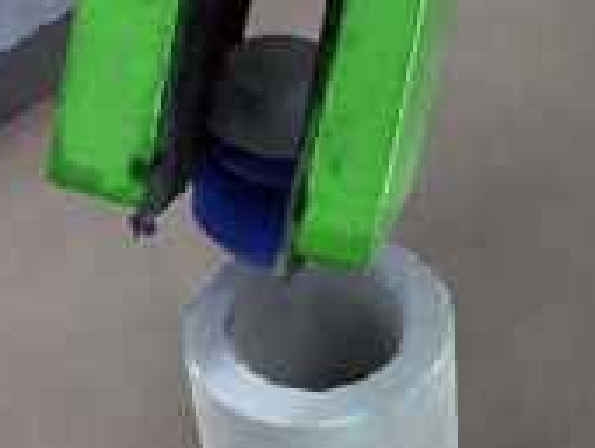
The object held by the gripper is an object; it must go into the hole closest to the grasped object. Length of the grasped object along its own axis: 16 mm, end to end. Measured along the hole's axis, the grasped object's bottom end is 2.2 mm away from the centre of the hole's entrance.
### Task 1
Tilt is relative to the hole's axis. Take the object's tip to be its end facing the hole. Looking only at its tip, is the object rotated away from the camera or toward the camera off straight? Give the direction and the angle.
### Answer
Toward the camera, 6°
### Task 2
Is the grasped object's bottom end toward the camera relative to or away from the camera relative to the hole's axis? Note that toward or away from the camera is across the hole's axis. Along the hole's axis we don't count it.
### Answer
Away
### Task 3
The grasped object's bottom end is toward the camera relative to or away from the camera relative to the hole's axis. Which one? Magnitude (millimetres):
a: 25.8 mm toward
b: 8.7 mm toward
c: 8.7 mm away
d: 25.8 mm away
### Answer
c
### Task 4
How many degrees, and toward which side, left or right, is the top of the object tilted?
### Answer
11 degrees, right
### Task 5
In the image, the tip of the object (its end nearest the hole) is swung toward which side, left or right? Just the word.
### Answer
left
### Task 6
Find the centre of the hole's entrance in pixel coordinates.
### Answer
(318, 321)
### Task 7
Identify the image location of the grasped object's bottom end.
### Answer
(268, 232)
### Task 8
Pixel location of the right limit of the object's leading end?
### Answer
(337, 235)
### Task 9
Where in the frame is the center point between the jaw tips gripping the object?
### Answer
(255, 175)
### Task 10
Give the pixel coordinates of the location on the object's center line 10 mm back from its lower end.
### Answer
(279, 131)
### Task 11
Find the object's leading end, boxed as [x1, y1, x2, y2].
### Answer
[197, 191, 337, 276]
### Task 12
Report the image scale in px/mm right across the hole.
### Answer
12.4
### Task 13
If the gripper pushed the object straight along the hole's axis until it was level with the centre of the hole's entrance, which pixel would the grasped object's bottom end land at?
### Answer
(270, 251)
